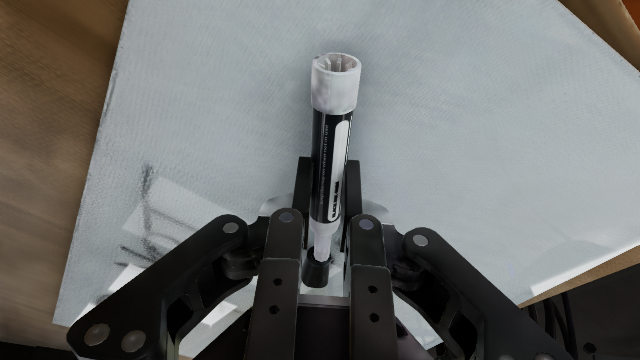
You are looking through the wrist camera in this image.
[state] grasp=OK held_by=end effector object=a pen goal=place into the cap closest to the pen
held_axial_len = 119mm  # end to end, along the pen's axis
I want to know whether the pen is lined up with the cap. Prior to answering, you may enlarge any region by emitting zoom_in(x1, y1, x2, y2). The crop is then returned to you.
zoom_in(270, 210, 370, 310)
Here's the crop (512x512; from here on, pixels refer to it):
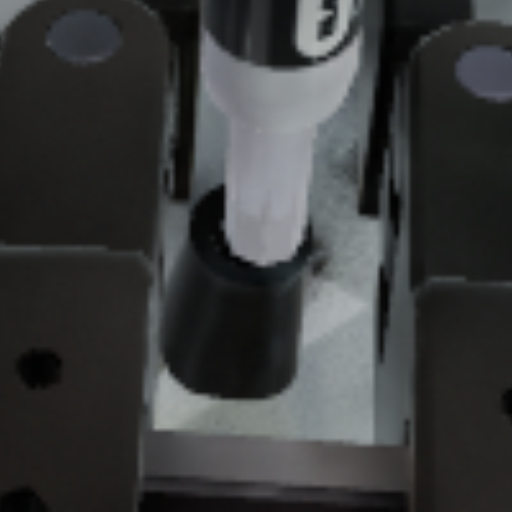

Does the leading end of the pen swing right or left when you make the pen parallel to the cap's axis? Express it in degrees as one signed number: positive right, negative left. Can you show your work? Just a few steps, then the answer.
Leading end at (263, 232)
30 mm back along its center line: (277, 60)
If it were straight, that would be at (307, 63)
The difference has a component of 29.5 px left
At about 9.68 px/mm, that's 29.5 / 9.68 = 3.0 mm
Its back end leans asin(3.0 / 30) = 6° that way, so its leading end points right
Answer: -6

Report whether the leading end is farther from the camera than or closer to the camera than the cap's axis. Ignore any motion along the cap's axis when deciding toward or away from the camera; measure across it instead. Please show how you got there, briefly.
Leading end at (263, 232), cap at (251, 231)
Gap along the axis ≈ 10.0 mm
Pushed straight in, it lands at (251, 282)
Its miss has a component of 49.1 px closer to the camera
Scale that way ≈ 6.99 px/mm
Offset = 49.1 / 6.99 = 7.0 mm
Answer: Closer

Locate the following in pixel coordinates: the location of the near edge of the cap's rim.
(242, 266)

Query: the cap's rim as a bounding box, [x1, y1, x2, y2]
[210, 197, 292, 267]

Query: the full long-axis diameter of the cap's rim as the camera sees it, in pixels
84 px

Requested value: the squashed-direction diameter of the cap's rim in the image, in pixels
69 px

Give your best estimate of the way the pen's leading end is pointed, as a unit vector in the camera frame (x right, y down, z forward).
[-0.04, 0.73, 0.68]
